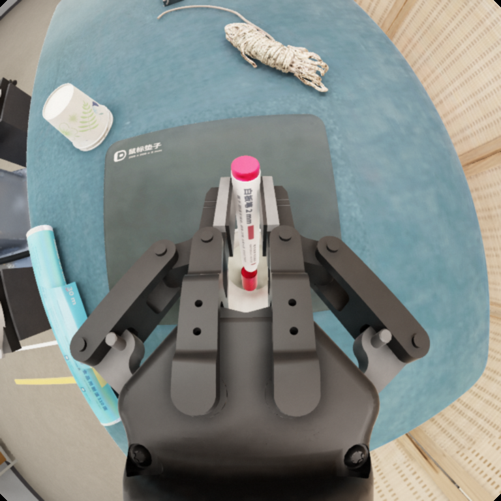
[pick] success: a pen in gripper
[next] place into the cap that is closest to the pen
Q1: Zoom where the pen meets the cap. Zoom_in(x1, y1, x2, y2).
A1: zoom_in(200, 220, 300, 320)
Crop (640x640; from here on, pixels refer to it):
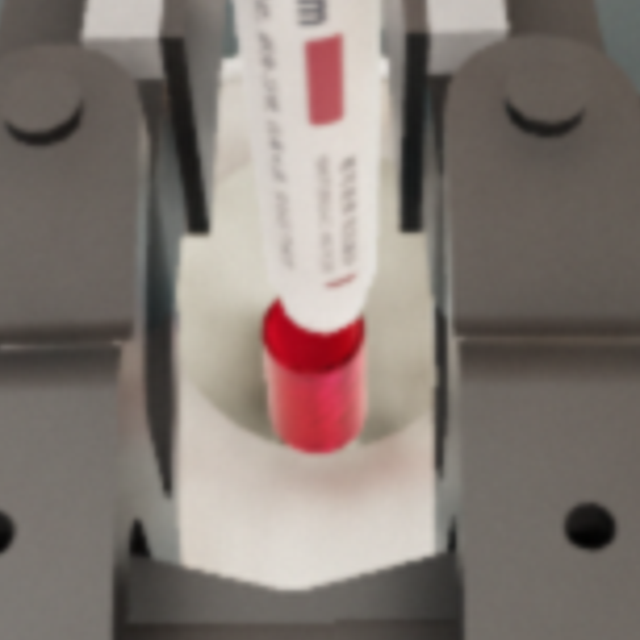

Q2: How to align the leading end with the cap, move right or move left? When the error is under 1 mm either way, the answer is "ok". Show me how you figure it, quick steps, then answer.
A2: Leading end at (325, 324), cap at (313, 328)
Gap along the axis ≈ 4.1 mm
Pushed straight in, it lands at (325, 337)
Its miss has a component of 12.3 px right
Scale that way ≈ 6.65 px/mm
Offset = 12.3 / 6.65 = 1.8 mm
So: Left

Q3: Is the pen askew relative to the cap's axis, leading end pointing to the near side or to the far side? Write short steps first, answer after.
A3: If it were straight, the pen would be seen about 28° from end-on
It's seen about 21° from end-on
Its back end leans 28 - 21 = 7° to the near side, so its leading end points to the far side
So: Far side

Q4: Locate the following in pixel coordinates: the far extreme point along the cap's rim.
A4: (311, 289)

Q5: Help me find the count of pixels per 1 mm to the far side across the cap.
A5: 5.8

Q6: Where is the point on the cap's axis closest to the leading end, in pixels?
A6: (312, 315)

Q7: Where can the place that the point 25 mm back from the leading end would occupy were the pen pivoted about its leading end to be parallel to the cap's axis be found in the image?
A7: (321, 238)
